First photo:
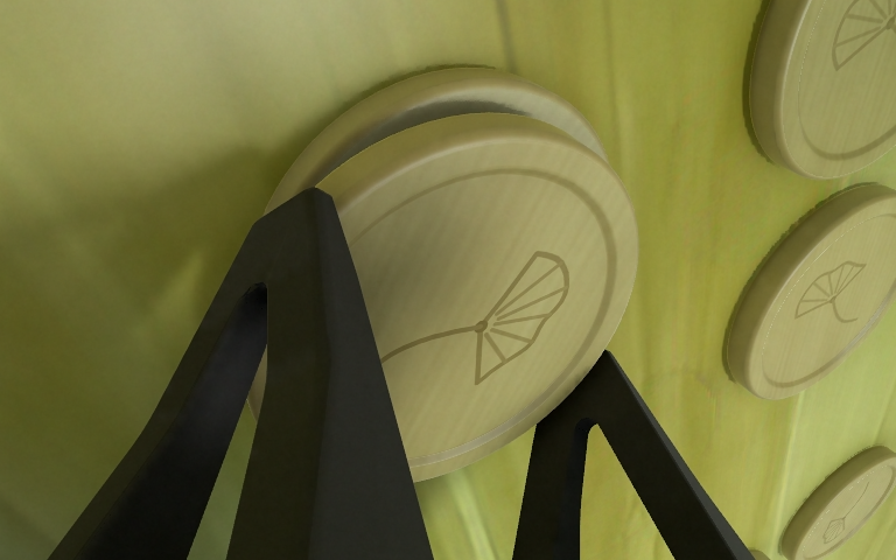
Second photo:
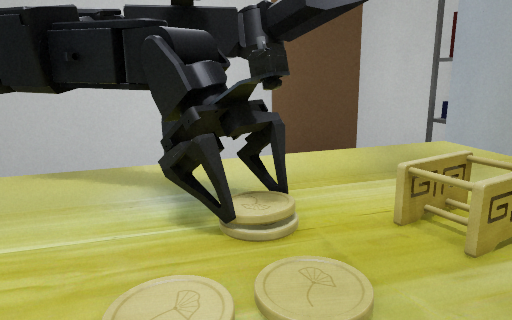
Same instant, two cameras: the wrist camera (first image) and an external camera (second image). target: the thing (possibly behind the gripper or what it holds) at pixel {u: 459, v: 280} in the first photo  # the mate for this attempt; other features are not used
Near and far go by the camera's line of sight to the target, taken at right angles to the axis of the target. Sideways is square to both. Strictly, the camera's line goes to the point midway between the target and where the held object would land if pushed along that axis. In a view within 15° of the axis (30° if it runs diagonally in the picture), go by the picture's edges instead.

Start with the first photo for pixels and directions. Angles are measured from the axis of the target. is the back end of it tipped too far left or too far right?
left
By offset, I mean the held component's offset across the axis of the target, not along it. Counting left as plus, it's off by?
5.6 mm
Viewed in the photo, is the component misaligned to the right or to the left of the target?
Left
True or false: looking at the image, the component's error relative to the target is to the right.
False
